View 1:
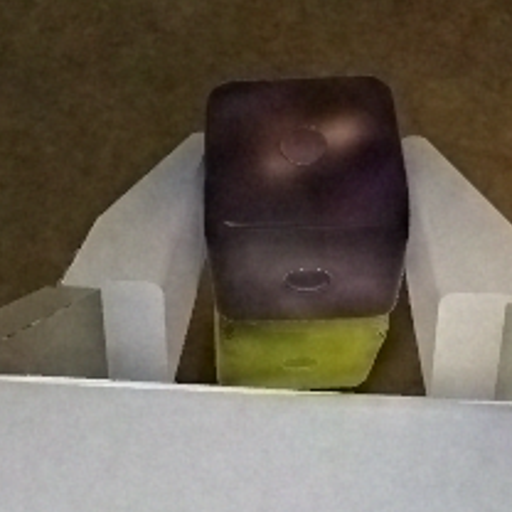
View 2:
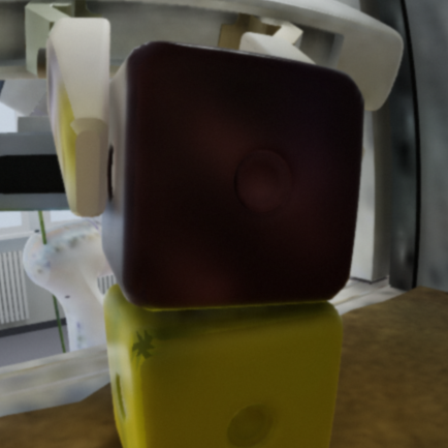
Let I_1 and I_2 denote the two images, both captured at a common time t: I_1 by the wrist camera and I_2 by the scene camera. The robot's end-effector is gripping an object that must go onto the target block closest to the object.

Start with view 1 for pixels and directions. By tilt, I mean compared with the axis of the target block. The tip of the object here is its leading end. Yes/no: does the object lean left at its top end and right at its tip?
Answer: yes
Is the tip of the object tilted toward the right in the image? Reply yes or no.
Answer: yes
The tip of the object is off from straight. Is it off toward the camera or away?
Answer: toward
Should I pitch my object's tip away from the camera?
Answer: Yes.
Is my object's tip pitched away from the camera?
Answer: No.
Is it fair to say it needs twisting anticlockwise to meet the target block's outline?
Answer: Yes
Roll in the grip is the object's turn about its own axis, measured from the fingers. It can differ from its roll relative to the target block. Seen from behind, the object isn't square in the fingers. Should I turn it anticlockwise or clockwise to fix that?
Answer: clockwise
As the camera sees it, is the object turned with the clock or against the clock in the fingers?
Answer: against
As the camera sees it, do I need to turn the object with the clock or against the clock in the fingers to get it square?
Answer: with
